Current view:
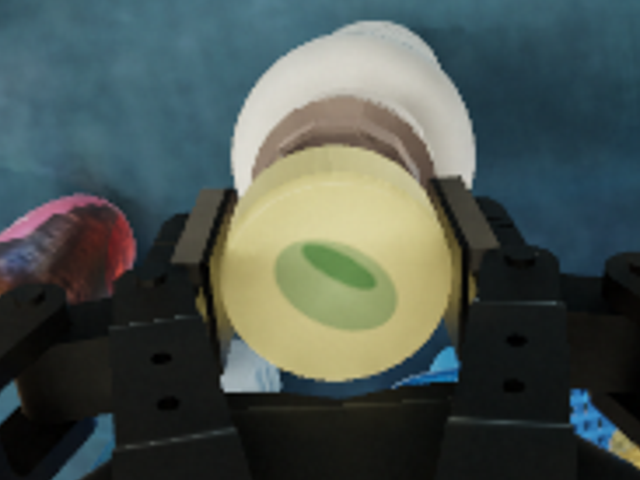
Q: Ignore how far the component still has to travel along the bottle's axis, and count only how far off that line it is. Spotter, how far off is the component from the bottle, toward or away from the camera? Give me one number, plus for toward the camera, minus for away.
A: -4.0 mm
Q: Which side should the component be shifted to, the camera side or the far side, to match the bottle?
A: The camera side, 4.0 mm.
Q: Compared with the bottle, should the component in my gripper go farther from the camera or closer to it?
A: It should go closer to the camera.
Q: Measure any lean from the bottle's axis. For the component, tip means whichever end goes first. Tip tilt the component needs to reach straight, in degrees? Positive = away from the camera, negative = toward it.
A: +4.1°
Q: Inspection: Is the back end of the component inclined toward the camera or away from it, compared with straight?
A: The back end is inclined 4.1° away from the camera.
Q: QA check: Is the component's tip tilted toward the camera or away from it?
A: The tip is tilted 4.1° toward the camera.
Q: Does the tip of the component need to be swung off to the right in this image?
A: Yes.
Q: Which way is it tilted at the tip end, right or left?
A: left
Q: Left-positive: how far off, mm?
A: -1.3 mm
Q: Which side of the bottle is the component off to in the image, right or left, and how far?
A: Right, 1.3 mm
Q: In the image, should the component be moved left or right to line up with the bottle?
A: Left
